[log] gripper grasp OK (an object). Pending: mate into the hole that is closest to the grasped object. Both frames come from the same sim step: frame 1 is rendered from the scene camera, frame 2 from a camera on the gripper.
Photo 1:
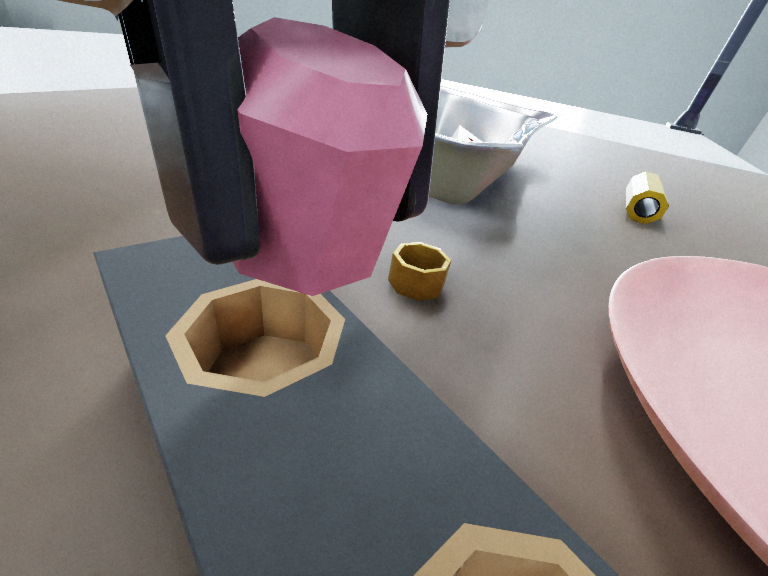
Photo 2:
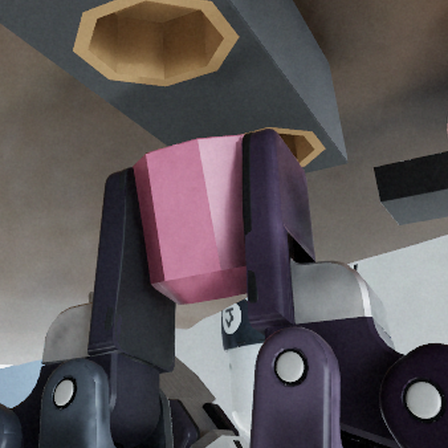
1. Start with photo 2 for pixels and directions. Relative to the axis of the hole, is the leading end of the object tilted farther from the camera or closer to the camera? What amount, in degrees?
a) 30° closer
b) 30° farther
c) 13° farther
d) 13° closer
d

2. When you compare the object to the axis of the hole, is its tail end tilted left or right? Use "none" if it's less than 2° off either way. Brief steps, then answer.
Leading end at (200, 153)
30 mm back along its center line: (225, 296)
If it were straight, that would be at (209, 295)
The difference has a component of 18.1 px right
At about 5.03 px/mm, that's 18.1 / 5.03 = 3.6 mm
Its tail end leans asin(3.6 / 30) = 7° that way, so its leading end points left
So: right

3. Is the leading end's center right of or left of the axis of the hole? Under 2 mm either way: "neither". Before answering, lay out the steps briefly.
Leading end at (200, 153), hole at (155, 43)
Gap along the axis ≈ 26.5 mm
Pushed straight in, it lands at (194, 52)
Its miss has a component of 38.0 px right
Scale that way ≈ 4.25 px/mm
Offset = 38.0 / 4.25 = 8.9 mm
So: right

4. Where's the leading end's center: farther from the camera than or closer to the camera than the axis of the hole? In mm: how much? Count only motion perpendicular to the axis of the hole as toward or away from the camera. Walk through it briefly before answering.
Photo 2: leading end at (200, 153), hole at (155, 43)
Photo 1: leading end at (302, 233), hole at (261, 326)
Let g be the gap along the axis, d the offset away from photo 2's camera, and s the offset to the right in photo 2
s ≈ 9.0 mm
In photo 2 it looks 23.9 mm out along the axis: 0.82 g + 0.57 d - 0.02 s = 23.9
In photo 1 it looks 16.2 mm out along the axis: 0.74 g - 0.67 d - 0.07 s = 16.2
Solving: g = 26.5 mm, d = 4.1 mm
So: farther, 4.1 mm
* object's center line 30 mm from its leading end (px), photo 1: (334, 50)
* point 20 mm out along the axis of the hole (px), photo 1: (255, 251)
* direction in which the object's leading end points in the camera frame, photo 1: [-0.29, 0.65, 0.70]
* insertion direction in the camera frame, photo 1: [-0.14, 0.80, 0.58]
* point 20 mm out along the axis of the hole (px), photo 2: (157, 120)
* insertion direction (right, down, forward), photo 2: [-0.06, -0.87, 0.48]
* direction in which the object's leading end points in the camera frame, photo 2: [-0.18, -0.95, 0.28]
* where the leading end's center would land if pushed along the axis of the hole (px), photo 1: (302, 337)

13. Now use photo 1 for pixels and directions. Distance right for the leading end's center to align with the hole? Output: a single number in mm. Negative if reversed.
-8.8

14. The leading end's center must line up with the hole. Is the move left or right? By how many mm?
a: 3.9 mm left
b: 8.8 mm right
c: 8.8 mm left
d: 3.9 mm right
c

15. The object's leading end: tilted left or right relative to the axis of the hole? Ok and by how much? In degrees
left, 6°

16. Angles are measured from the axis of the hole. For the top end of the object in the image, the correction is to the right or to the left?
left
